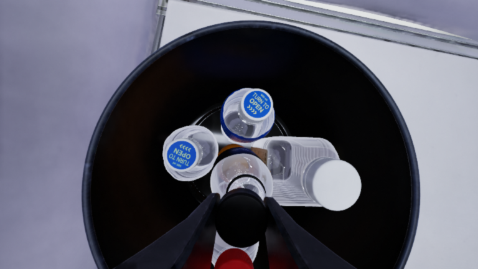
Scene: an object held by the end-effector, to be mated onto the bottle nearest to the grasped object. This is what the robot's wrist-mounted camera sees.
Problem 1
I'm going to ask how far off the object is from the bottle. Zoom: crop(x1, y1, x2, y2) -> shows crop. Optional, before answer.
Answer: crop(190, 150, 290, 250)
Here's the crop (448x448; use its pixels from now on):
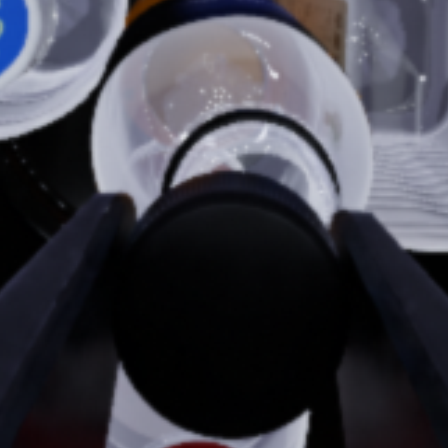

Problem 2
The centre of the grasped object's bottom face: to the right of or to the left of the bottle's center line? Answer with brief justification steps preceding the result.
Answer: Leading end at [230, 283], bottle at [257, 223]
Gap along the axis ≈ 16.4 mm
Pushed straight on, it lands at [222, 242]
Its miss has a component of 38.5 px to the left
Scale that way ≈ 6.44 px/mm
Offset = 38.5 / 6.44 = 6.0 mm
Answer: left

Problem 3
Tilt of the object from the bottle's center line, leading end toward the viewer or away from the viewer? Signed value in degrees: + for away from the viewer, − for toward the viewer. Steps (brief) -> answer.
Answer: Leading end at [230, 283]
10 mm back along its center line: [230, 313]
If it were straight, that would be at [235, 314]
The difference has a component of 2.3 px toward the viewer
At about 8.25 px/mm, that's 2.3 / 8.25 = 0.3 mm
Its rear end leans asin(0.3 / 10) = 2° that way, so its leading end points away from the viewer
Answer: +2

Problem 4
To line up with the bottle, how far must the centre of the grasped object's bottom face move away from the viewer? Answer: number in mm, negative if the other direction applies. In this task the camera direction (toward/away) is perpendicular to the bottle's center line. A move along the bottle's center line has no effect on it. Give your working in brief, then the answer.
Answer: Leading end at [230, 283], bottle at [257, 223]
Gap along the axis ≈ 16.4 mm
Pushed straight on, it lands at [222, 242]
Its miss has a component of 9.1 px away from the viewer
Scale that way ≈ 6.52 px/mm
Offset = 9.1 / 6.52 = 1.4 mm
Answer: -1.4

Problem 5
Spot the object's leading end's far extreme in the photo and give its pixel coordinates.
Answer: [258, 394]

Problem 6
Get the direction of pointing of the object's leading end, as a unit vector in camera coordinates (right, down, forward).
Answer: [0.01, 0.06, 1.00]
